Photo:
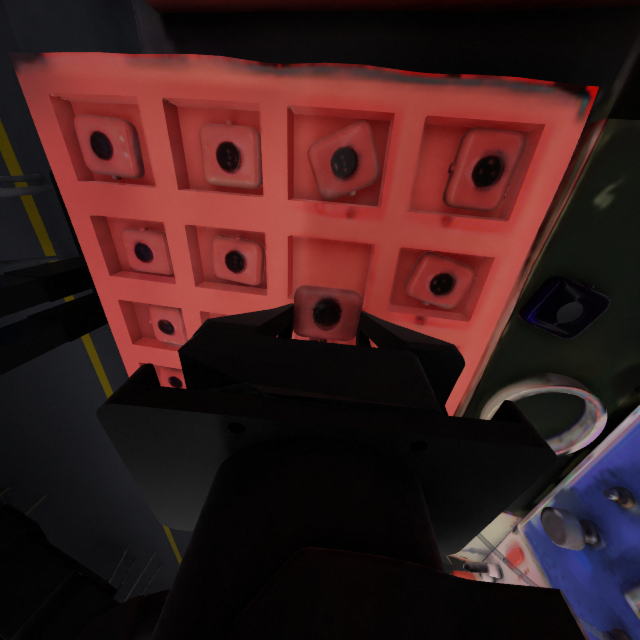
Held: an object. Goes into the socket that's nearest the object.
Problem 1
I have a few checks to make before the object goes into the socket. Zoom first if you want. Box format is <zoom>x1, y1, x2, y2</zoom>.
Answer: <zoom>230, 160, 420, 350</zoom>
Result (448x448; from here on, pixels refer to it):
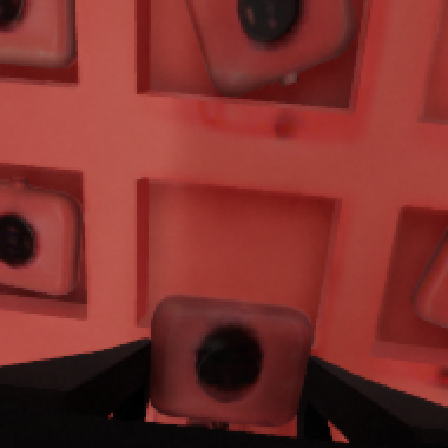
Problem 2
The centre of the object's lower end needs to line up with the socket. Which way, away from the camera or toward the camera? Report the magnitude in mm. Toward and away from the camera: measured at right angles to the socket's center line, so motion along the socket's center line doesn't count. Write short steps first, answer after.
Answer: Leading end at (228, 356), socket at (231, 267)
Gap along the axis ≈ 35.1 mm
Pushed straight in, it lands at (240, 311)
Its miss has a component of 39.5 px away from the camera
Scale that way ≈ 3.01 px/mm
Offset = 39.5 / 3.01 = 13.1 mm
=> Toward, 13.1 mm
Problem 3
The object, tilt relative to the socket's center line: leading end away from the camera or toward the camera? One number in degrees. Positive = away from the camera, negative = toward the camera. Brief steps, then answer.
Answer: Leading end at (228, 356)
10 mm back along its center line: (227, 375)
If it were straight, that would be at (223, 373)
The difference has a component of 1.3 px away from the camera
At about 3.5 px/mm, that's 1.3 / 3.5 = 0.4 mm
Its rear end leans asin(0.4 / 10) = 2° that way, so its leading end points toward the camera
=> -2
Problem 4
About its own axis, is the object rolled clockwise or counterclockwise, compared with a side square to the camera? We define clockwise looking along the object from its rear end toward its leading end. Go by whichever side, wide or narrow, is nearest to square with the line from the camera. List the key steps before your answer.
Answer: Across its leading end, its midline runs from (152, 348) to (304, 365)
Square to the camera, that would run from (152, 352) to (304, 360)
So it's rolled about 4° clockwise
=> Clockwise
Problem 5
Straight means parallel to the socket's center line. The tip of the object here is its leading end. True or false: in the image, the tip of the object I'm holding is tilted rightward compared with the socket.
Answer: False
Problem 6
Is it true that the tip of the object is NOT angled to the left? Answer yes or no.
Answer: no
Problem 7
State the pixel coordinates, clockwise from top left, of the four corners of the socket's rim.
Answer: (136, 176), (345, 198), (318, 350), (134, 326)
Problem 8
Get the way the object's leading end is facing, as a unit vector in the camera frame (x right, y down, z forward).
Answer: [0.05, -0.51, 0.86]
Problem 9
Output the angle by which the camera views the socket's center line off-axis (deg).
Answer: 17 degrees
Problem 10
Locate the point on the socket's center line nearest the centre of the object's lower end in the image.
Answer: (216, 304)
